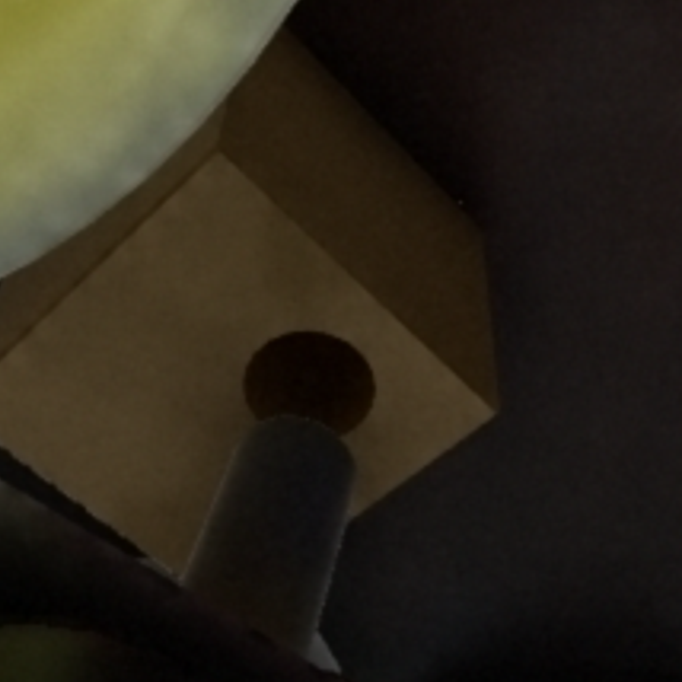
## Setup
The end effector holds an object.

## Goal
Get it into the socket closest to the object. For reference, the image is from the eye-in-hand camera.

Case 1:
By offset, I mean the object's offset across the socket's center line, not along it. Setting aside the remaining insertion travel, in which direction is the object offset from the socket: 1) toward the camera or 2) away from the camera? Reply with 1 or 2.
2

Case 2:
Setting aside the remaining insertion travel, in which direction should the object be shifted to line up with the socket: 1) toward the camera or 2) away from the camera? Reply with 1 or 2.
1

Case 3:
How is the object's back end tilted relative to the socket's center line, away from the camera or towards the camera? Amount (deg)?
towards, 1°

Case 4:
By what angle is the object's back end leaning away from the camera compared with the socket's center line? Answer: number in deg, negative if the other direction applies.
-1

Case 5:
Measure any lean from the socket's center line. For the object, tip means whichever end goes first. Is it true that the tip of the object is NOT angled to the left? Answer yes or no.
yes

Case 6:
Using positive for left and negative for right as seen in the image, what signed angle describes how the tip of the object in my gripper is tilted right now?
-8°
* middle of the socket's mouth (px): [309, 388]
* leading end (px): [296, 466]
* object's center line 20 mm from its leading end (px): [253, 590]
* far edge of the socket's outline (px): [304, 442]
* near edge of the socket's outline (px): [314, 330]
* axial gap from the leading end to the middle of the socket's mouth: 7.6 mm
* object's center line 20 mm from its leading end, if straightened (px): [283, 598]
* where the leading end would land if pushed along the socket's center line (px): [300, 423]
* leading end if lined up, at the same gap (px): [305, 430]
